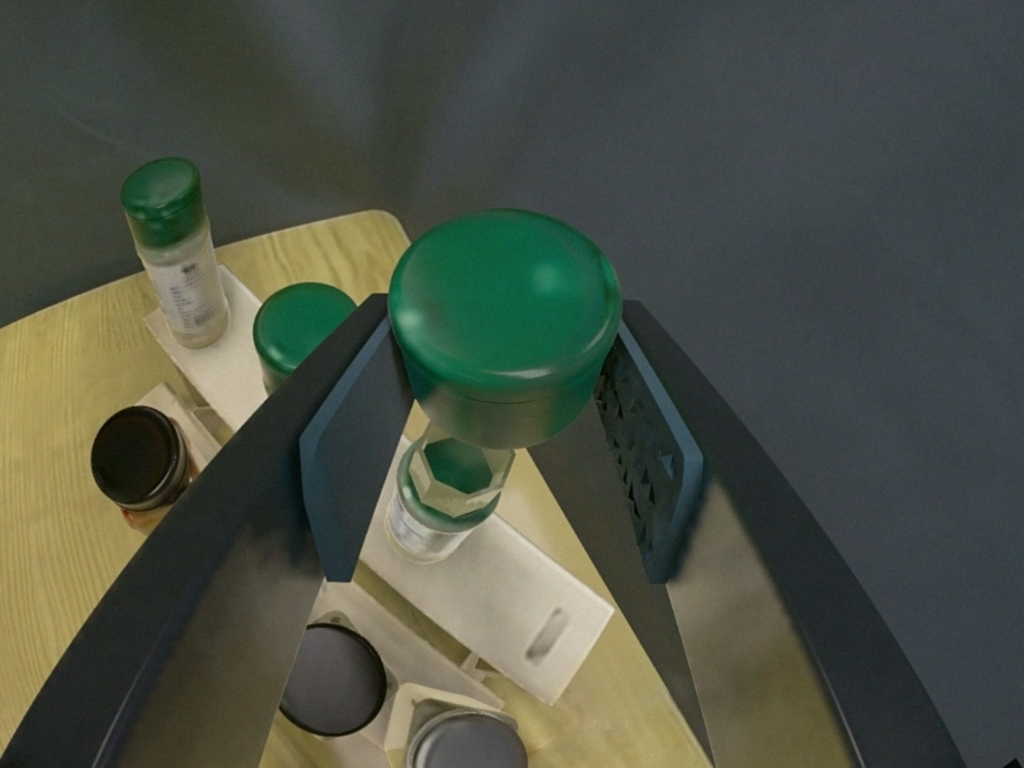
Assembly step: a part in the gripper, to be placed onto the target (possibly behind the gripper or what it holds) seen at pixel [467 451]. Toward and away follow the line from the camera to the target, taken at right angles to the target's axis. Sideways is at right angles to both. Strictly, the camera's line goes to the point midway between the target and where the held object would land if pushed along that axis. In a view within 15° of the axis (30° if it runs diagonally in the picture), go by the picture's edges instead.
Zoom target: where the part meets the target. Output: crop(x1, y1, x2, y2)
crop(270, 170, 720, 620)
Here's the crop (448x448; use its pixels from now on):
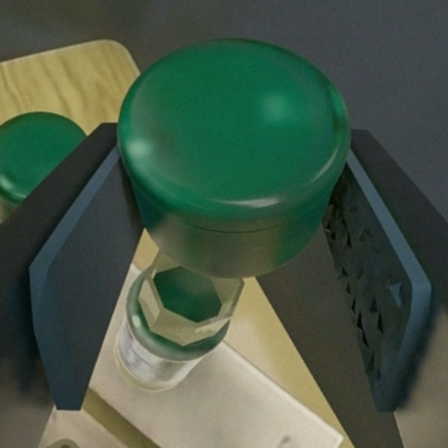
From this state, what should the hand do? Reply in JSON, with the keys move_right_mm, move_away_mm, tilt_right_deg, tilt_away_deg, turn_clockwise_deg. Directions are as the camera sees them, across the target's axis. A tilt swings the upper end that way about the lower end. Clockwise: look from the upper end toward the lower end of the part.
{"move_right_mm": 2.5, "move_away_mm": 6.8, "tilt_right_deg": 13, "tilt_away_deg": 7, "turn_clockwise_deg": 0}
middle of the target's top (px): [196, 279]
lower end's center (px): [231, 193]
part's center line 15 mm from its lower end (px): [233, 143]
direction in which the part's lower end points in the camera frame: [-0.03, 0.49, 0.87]
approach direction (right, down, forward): [-0.29, 0.48, 0.82]
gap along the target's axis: 54.6 mm
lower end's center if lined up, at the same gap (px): [257, 174]
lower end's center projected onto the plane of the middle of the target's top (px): [177, 294]
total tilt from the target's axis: 15°
